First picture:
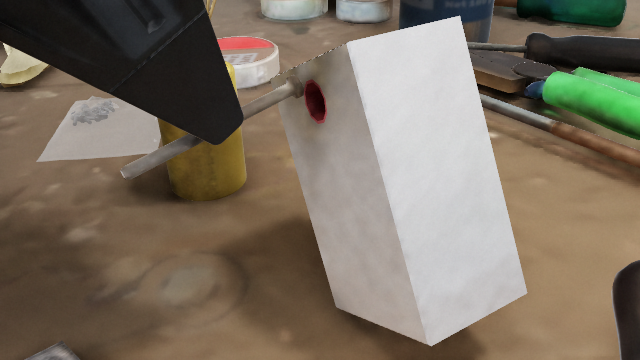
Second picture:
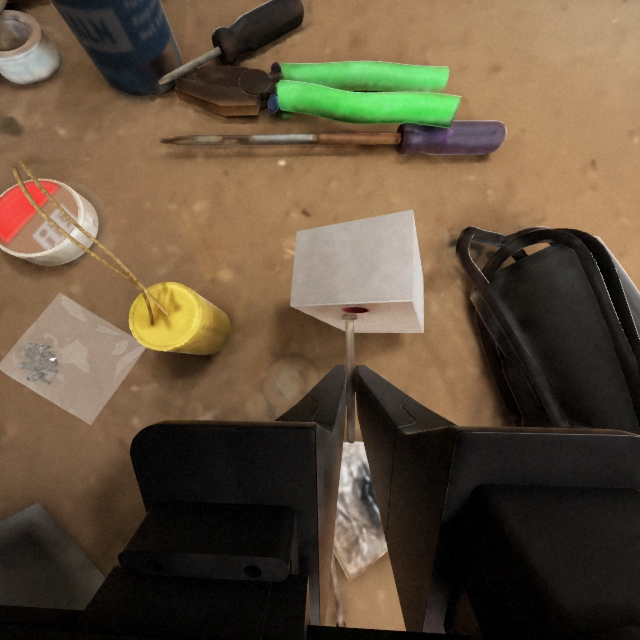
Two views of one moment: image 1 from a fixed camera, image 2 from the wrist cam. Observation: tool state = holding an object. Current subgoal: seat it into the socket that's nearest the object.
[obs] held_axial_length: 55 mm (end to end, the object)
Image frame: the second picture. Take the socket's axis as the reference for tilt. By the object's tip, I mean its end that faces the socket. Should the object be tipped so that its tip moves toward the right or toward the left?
Its tip should move toward the right.
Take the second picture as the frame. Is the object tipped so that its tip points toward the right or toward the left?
Its tip points toward the left.
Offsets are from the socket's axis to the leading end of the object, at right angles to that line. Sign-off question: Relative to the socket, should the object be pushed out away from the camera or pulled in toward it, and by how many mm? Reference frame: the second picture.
Out away from the camera, 6 mm
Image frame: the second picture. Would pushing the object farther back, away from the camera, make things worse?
No
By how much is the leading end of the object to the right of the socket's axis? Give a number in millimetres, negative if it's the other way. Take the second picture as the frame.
-3
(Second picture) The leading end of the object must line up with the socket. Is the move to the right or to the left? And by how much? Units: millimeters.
Right, 3 mm
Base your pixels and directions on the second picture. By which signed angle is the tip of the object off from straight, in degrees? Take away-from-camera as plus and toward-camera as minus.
-10.7°
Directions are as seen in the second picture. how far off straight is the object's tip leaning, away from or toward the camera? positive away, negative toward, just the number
-10.7°
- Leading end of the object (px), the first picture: (299, 84)
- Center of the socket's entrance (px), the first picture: (315, 101)
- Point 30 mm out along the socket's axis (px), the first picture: (219, 128)
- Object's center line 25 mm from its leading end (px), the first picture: (225, 122)
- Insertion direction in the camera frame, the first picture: [0.85, -0.30, 0.43]
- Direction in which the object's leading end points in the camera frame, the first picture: [0.79, -0.48, 0.39]
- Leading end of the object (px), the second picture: (349, 313)
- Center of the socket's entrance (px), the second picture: (355, 310)
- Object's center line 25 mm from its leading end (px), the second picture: (350, 371)
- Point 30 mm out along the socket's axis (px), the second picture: (352, 377)
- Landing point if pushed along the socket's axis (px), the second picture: (349, 307)
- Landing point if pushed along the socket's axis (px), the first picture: (308, 82)
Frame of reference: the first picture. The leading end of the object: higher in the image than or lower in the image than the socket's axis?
Higher
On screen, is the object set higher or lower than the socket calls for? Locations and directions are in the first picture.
higher
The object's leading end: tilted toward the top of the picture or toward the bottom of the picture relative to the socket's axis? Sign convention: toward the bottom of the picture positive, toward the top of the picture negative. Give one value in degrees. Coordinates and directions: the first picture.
-11.1
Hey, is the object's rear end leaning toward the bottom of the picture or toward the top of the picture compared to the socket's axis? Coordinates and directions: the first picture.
Down
